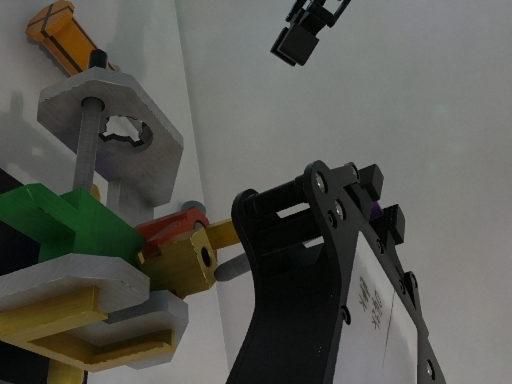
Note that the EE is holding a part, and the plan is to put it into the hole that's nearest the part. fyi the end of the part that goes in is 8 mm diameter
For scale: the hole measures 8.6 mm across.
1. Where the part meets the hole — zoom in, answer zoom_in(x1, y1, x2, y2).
zoom_in(190, 230, 300, 340)
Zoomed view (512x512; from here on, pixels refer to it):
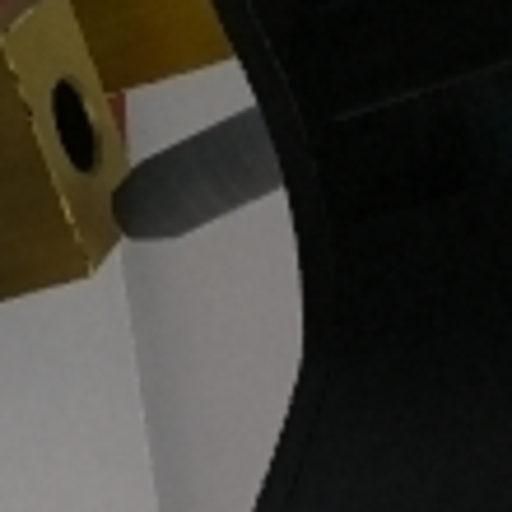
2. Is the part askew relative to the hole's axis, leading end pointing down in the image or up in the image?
down
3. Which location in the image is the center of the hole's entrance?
(76, 125)
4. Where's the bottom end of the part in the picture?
(122, 216)
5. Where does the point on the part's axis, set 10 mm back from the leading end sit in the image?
(213, 172)
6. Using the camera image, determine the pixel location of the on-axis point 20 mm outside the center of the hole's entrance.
(270, 67)
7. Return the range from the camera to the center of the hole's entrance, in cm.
21.7 cm
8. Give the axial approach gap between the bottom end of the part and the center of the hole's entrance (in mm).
2
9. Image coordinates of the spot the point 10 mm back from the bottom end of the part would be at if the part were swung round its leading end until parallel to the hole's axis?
(219, 188)
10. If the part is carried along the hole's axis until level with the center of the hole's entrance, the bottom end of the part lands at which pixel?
(104, 222)
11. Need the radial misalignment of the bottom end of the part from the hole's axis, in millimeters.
9
